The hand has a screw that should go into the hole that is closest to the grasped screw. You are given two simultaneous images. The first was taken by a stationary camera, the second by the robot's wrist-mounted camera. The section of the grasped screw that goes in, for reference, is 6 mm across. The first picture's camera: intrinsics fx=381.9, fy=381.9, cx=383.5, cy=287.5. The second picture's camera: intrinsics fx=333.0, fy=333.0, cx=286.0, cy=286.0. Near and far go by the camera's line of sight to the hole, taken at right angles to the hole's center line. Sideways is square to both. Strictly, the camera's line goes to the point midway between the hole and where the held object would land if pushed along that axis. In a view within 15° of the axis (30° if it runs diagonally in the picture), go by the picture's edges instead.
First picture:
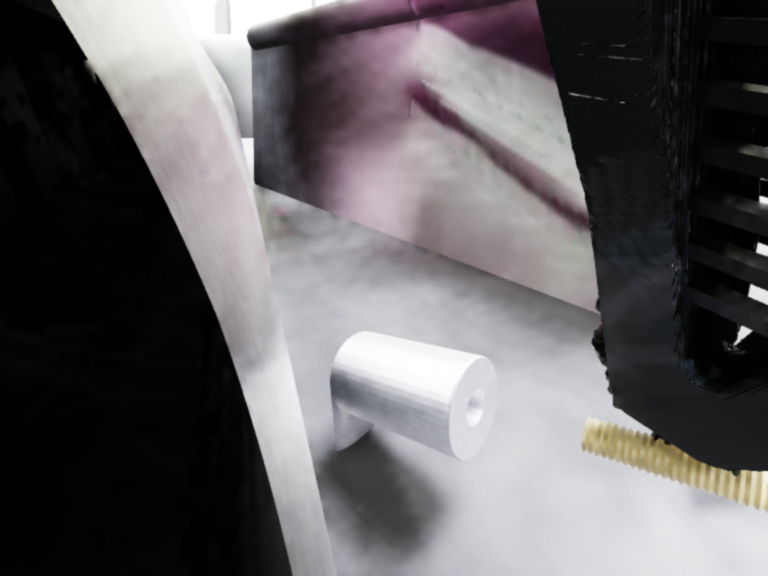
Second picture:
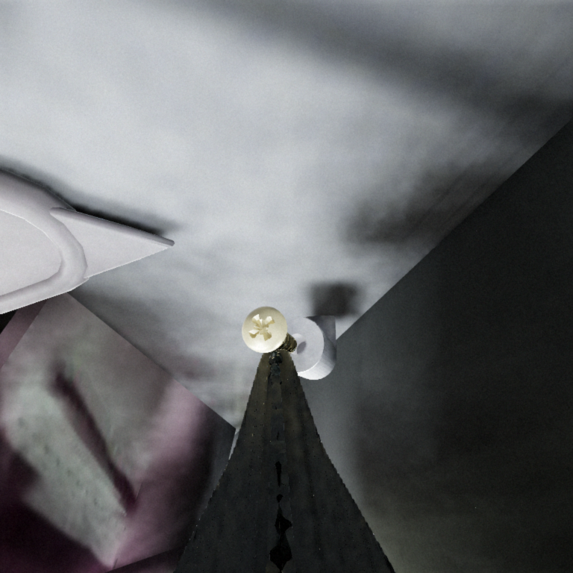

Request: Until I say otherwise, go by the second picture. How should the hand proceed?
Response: Move the screw 2.8 mm left and 4.2 mm up in the image. Then guide it straight in.
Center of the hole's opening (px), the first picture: [475, 407]
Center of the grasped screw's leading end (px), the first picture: [586, 433]
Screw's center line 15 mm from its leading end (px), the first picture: [701, 469]
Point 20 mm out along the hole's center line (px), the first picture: [576, 439]
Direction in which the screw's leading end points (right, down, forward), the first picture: [-0.74, -0.08, 0.67]
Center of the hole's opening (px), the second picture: [296, 343]
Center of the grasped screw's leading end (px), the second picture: [287, 344]
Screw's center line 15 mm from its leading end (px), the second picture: [275, 336]
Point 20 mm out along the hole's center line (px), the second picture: [282, 333]
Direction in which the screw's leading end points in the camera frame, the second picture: [0.25, 0.32, 0.91]
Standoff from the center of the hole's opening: 22.4 mm
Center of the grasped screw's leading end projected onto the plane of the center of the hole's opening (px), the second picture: [303, 354]
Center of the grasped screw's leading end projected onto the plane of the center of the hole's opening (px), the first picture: [467, 398]
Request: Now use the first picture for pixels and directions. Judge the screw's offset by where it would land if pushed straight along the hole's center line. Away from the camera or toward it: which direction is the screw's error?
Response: Toward the camera.
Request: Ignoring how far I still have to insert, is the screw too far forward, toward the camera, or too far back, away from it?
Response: It's too far forward.
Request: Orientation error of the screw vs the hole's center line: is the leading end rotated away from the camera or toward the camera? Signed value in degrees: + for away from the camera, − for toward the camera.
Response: 1
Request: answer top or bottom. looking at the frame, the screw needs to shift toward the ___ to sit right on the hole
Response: bottom
